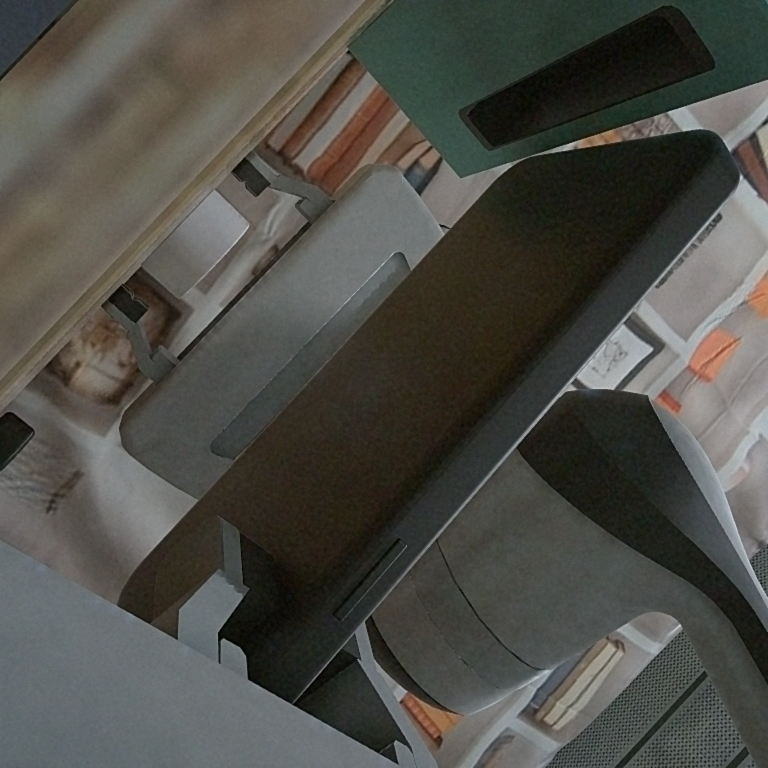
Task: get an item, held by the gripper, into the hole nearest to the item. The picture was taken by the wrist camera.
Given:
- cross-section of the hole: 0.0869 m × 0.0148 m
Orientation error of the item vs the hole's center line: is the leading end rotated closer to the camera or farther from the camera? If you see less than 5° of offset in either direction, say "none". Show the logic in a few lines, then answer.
If it were straight, the item would be seen about 58° from end-on
It's seen about 60° from end-on
Its back end leans 60 - 58 = 2° farther from the camera, so its leading end points closer to the camera
Final answer: none
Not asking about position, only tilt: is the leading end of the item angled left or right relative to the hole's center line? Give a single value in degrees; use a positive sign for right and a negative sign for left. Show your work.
Leading end at (617, 158)
50 mm back along its center line: (486, 303)
If it were straight, that would be at (492, 305)
The difference has a component of 5.7 px left
At about 4.17 px/mm, that's 5.7 / 4.17 = 1.4 mm
Its back end leans asin(1.4 / 50) = 2° that way, so its leading end points right
Final answer: 2
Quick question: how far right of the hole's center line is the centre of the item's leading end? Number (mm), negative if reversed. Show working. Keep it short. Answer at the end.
Leading end at (617, 158), hole at (558, 94)
Gap along the axis ≈ 4.6 mm
Pushed straight in, it lands at (628, 145)
Its miss has a component of 86.0 px right
Scale that way ≈ 3.97 px/mm
Offset = 86.0 / 3.97 = 21.7 mm
Final answer: 21.7
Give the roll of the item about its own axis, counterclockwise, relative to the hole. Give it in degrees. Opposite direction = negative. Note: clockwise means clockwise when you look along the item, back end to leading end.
-4
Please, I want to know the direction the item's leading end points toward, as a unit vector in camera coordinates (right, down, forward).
[0.67, -0.73, 0.13]
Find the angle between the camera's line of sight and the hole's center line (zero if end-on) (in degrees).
57
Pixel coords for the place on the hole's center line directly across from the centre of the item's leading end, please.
(547, 107)
